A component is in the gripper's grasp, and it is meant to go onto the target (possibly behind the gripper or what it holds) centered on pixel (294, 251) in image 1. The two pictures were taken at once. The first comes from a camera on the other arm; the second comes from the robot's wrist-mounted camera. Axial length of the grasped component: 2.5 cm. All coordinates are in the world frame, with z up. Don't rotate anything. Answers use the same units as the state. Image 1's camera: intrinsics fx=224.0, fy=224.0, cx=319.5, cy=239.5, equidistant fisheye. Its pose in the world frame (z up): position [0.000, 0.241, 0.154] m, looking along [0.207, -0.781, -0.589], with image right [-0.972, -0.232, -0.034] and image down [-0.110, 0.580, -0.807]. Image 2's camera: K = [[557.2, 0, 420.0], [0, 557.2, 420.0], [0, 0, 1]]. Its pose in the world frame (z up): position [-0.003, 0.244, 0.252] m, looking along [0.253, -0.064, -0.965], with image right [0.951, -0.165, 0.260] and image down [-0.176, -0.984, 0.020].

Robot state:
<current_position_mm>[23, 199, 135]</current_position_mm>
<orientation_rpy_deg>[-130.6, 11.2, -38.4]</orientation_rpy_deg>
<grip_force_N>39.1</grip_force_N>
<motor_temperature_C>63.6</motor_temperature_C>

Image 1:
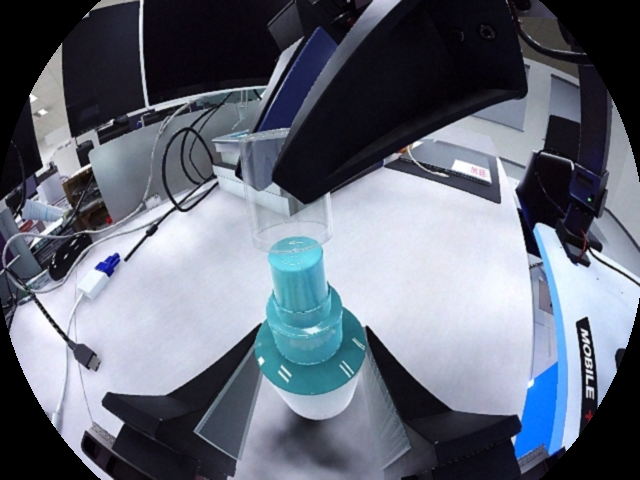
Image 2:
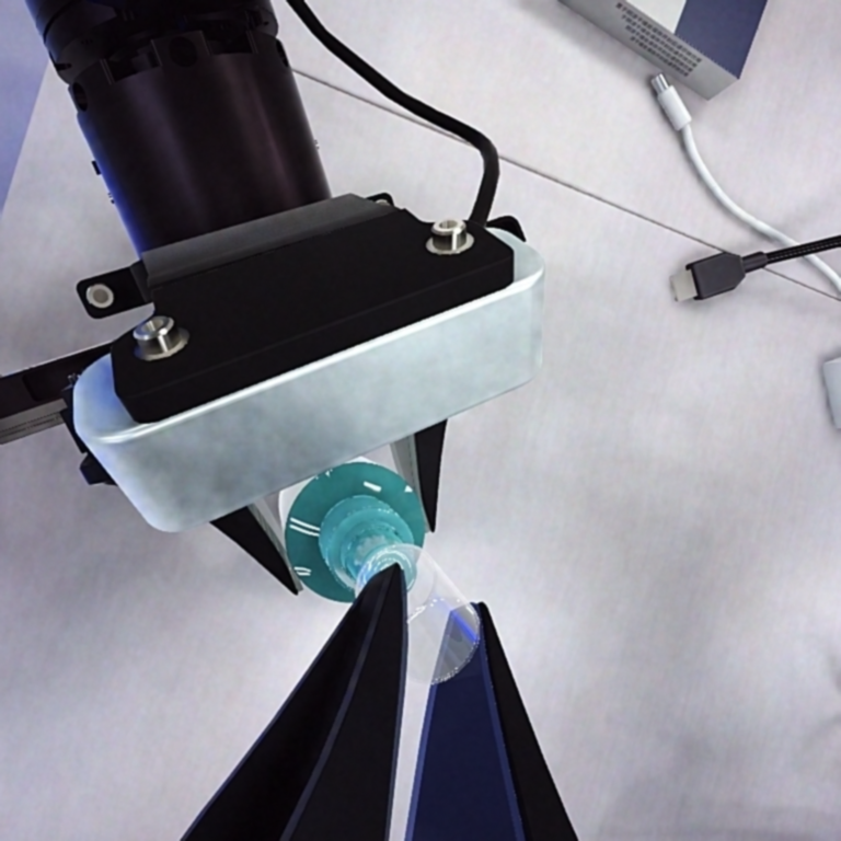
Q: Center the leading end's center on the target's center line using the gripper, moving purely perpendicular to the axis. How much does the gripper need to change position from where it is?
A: [-1, 1, 0]
